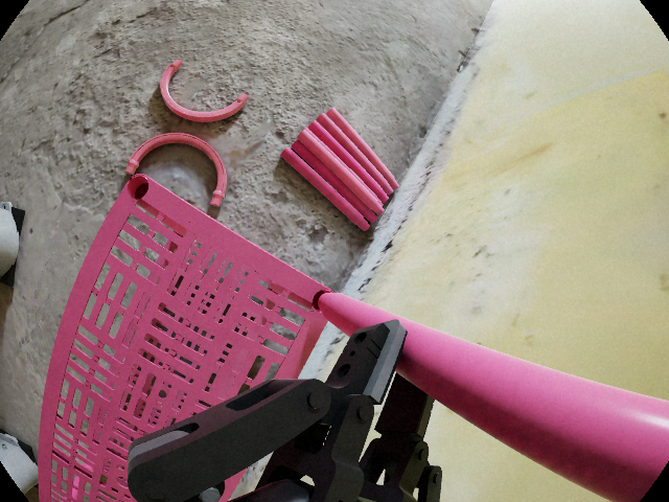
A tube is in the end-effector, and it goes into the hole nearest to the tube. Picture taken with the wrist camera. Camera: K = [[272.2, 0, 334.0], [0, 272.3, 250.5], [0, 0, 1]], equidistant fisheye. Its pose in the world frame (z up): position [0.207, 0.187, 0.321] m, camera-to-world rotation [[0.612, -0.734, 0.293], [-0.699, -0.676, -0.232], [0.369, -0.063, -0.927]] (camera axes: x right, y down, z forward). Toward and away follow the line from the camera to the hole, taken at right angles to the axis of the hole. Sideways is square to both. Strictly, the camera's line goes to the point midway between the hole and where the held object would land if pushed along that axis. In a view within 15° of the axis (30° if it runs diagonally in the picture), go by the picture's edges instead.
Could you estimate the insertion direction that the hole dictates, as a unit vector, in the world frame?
[0.00, 0.00, -1.00]
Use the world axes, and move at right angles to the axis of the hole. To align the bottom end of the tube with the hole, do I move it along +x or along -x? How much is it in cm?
0.02 cm -x
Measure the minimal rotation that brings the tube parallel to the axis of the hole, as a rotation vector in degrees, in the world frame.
[1, 5, 0]
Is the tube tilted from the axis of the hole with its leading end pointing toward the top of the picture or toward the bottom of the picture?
Up
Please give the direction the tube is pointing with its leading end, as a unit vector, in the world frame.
[0.08, -0.01, -1.00]
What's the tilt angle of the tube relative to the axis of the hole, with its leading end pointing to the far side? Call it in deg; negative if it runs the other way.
2
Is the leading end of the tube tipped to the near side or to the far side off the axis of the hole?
Far side
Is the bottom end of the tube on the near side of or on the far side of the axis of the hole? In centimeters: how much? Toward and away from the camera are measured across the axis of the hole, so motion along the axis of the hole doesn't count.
0.06 cm to the far side
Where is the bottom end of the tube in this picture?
(327, 302)
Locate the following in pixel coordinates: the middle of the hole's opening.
(323, 301)
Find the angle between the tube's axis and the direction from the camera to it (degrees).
19
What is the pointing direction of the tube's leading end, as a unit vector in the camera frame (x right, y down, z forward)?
[-0.31, 0.01, 0.95]
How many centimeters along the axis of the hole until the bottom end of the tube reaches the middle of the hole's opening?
Hard to tell at this size: roughly 0.00 to 2.60 cm. A closer look would settle it.
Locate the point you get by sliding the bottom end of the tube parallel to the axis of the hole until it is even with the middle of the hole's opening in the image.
(324, 301)
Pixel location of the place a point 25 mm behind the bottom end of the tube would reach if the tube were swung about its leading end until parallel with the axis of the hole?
(338, 306)
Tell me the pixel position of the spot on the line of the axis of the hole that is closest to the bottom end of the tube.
(327, 302)
